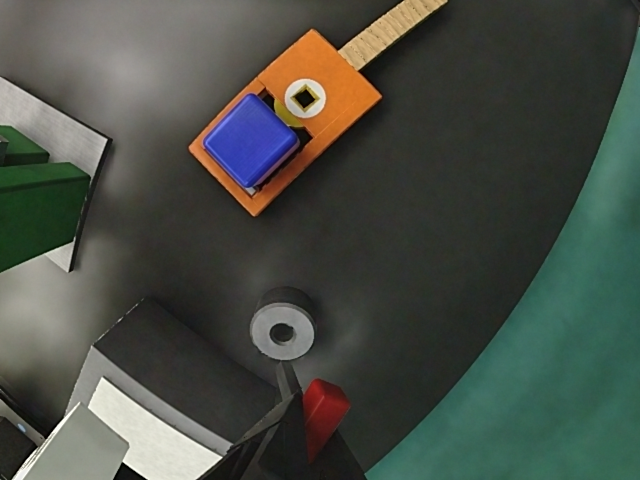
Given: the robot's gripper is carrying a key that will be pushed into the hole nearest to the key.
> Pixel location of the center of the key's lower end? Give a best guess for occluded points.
[283, 367]
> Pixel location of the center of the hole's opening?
[282, 334]
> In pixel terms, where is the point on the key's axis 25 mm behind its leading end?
[289, 387]
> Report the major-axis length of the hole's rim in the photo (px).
26
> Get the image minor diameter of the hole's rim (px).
21
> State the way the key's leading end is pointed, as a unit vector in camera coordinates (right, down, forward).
[-0.23, -0.05, 0.97]
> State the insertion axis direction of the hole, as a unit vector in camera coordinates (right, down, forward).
[-0.02, -0.23, 0.97]
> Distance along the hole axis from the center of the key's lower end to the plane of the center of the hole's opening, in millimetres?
26.1 mm
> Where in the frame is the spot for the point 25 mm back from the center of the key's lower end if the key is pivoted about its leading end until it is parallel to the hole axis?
[280, 395]
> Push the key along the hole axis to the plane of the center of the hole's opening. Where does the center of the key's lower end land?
[286, 344]
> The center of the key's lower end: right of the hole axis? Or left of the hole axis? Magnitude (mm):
3.4 mm right
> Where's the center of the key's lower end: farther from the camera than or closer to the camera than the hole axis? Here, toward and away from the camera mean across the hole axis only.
Farther
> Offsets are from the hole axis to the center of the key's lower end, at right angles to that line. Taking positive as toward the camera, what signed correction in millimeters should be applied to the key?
+7.3 mm
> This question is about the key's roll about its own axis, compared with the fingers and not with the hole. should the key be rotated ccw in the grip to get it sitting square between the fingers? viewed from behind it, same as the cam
no
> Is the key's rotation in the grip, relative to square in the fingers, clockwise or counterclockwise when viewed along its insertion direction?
Counterclockwise
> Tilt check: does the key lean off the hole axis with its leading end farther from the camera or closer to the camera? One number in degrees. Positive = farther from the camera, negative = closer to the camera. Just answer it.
+13
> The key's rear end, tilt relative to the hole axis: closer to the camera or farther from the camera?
Closer
